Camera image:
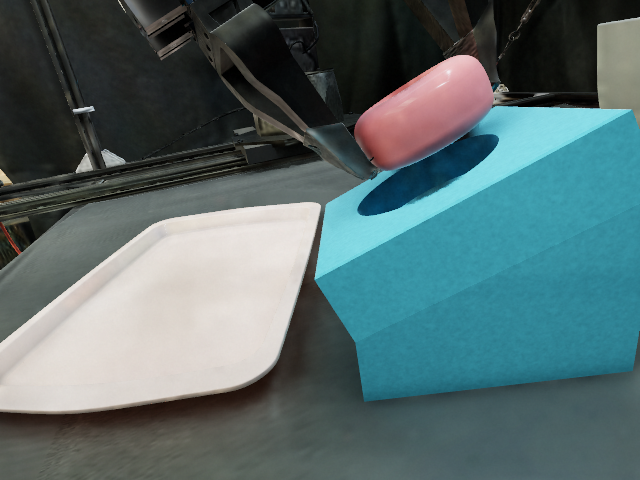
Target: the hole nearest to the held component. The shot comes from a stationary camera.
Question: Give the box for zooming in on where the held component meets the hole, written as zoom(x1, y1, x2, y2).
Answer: zoom(290, 40, 600, 350)
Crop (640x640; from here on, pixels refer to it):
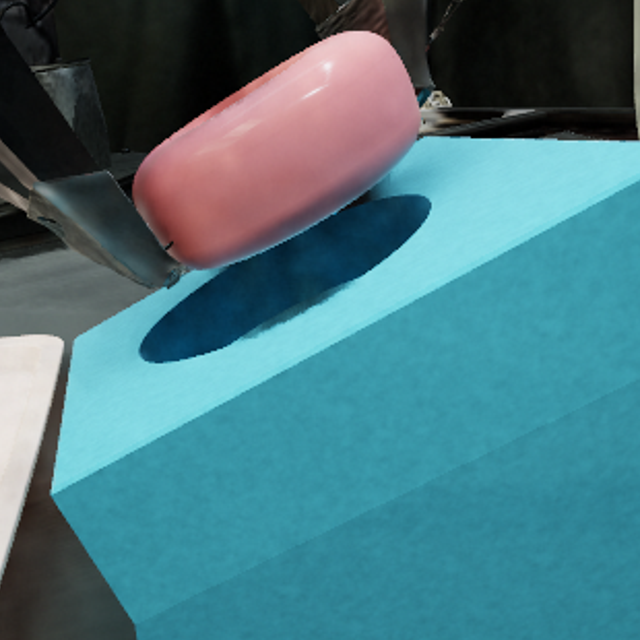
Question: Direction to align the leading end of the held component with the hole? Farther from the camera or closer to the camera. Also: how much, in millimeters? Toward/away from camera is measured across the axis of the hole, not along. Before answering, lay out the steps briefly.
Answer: Leading end at [298, 208], hole at [274, 277]
Gap along the axis ≈ 6.9 mm
Pushed straight in, it lands at [313, 237]
Its miss has a component of 17.3 px farther from the camera
Scale that way ≈ 1.09 px/mm
Offset = 17.3 / 1.09 = 15.9 mm
So: 15.9 mm closer
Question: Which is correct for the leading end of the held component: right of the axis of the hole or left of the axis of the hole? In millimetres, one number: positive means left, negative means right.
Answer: -10.4
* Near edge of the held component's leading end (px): [314, 230]
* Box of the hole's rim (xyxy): [139, 194, 430, 363]
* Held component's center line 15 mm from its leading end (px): [264, 146]
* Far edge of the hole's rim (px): [263, 247]
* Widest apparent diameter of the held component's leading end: 258 px
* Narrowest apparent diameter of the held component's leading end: 46 px
